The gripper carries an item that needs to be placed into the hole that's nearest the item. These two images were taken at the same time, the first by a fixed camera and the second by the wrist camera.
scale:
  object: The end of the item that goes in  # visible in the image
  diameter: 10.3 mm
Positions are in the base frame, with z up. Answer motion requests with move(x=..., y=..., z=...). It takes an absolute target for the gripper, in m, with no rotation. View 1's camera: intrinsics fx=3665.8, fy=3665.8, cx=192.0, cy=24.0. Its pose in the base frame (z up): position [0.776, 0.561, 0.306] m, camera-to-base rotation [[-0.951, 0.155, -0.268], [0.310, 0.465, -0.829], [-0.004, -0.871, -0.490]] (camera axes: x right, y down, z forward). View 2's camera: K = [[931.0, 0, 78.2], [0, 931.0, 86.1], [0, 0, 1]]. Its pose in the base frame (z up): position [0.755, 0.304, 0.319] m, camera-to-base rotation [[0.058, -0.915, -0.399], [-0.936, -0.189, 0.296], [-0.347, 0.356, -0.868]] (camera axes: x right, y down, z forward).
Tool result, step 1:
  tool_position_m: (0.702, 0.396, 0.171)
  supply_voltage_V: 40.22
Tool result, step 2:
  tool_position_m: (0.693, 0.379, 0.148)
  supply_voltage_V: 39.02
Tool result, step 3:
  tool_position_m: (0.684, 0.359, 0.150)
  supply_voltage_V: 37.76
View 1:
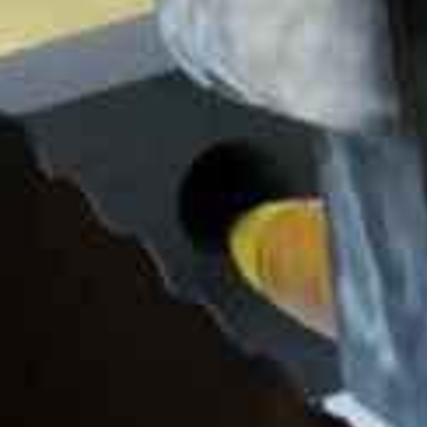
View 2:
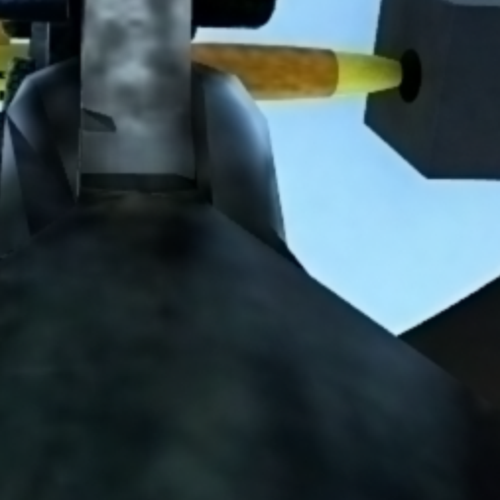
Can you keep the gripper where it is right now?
move(x=0.684, y=0.359, z=0.150)
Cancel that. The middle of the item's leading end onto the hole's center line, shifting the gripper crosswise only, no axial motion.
move(x=0.685, y=0.358, z=0.153)
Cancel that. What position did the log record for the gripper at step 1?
(0.702, 0.396, 0.171)
